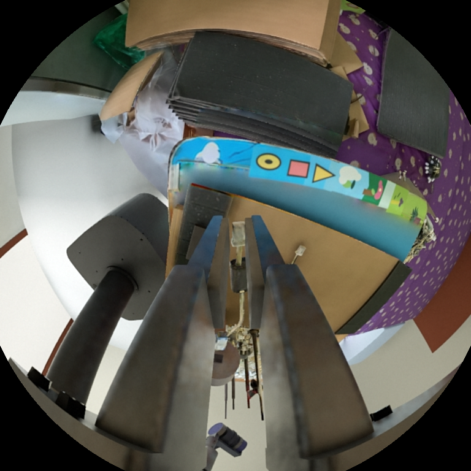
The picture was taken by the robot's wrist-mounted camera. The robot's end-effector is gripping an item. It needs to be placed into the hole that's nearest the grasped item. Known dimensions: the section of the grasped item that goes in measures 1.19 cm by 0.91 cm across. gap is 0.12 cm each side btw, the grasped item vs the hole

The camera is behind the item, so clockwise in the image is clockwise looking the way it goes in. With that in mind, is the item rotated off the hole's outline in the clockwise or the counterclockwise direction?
It's rotated off in the counterclockwise direction.
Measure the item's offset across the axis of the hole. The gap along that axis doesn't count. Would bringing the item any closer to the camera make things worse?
No
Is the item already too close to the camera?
No
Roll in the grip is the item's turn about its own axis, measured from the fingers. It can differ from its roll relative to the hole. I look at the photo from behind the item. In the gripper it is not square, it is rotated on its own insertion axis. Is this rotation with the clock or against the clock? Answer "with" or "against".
against
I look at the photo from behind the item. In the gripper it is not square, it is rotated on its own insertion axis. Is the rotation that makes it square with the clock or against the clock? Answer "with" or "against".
with
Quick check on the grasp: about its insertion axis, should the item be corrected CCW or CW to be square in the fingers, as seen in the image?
CW
